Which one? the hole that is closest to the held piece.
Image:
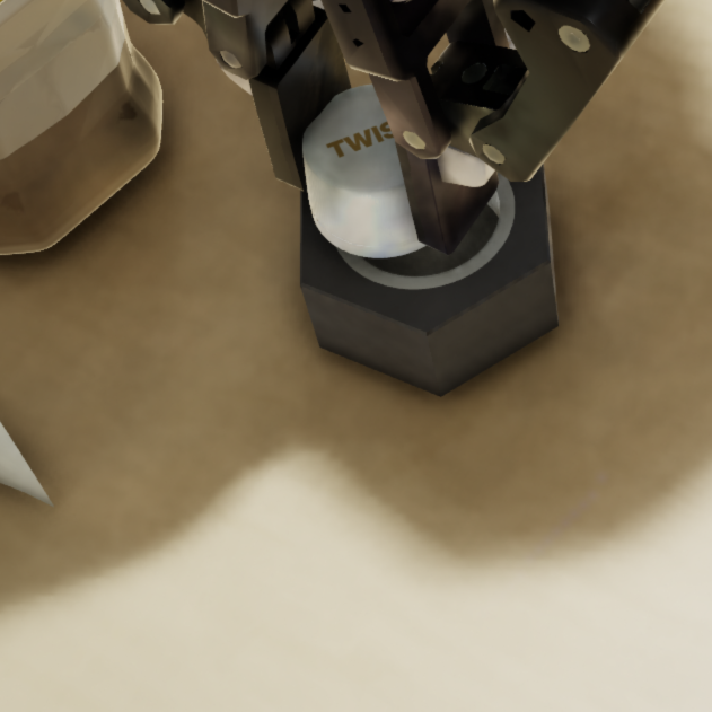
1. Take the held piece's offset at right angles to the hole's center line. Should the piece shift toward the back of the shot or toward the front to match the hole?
Toward the front

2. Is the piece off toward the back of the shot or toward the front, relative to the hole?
Toward the back

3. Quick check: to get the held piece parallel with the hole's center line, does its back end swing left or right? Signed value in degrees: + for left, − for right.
2

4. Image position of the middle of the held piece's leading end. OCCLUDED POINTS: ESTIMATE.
[385, 198]

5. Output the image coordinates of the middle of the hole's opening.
[422, 212]

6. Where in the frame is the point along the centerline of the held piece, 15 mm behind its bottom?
[377, 155]

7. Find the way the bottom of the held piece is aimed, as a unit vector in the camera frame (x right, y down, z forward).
[0.11, 0.56, 0.82]

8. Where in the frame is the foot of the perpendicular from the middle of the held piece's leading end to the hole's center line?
[420, 203]

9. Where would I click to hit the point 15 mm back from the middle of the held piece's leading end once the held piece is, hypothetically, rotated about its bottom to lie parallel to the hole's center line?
[375, 157]
